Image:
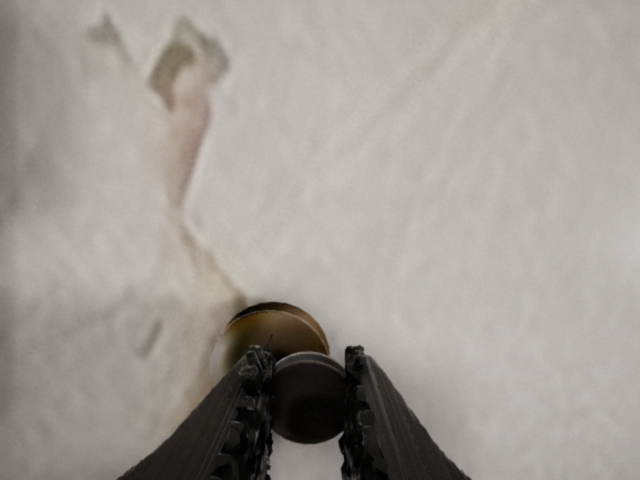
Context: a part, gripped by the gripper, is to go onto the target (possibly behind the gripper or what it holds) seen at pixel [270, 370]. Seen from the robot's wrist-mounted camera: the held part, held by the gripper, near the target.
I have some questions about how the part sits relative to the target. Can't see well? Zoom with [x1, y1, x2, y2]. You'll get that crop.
[170, 100, 550, 480]
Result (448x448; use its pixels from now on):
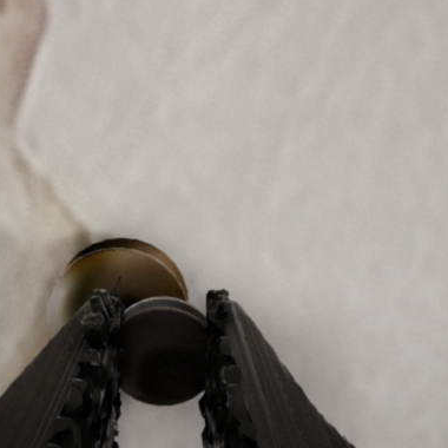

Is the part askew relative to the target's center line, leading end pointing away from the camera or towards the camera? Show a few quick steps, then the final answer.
Leading end at (163, 344)
10 mm back along its center line: (161, 382)
If it were straight, that would be at (161, 370)
The difference has a component of 11.8 px away from the camera
At about 6.71 px/mm, that's 11.8 / 6.71 = 1.8 mm
Its rear end leans asin(1.8 / 10) = 10° that way, so its leading end points towards the camera
Answer: Towards

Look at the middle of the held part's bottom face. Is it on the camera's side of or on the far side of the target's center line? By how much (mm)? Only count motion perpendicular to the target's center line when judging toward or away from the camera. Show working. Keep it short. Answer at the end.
Leading end at (163, 344), target at (117, 319)
Gap along the axis ≈ 4.5 mm
Pushed straight on, it lands at (163, 333)
Its miss has a component of 7.4 px away from the camera
Scale that way ≈ 5.87 px/mm
Offset = 7.4 / 5.87 = 1.3 mm
Answer: Far side, 1.3 mm

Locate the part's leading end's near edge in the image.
(171, 296)

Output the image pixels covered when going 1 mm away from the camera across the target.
5.9

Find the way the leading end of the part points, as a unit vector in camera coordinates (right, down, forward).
[0.01, -0.28, 0.96]

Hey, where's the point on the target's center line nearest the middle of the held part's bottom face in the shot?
(115, 329)
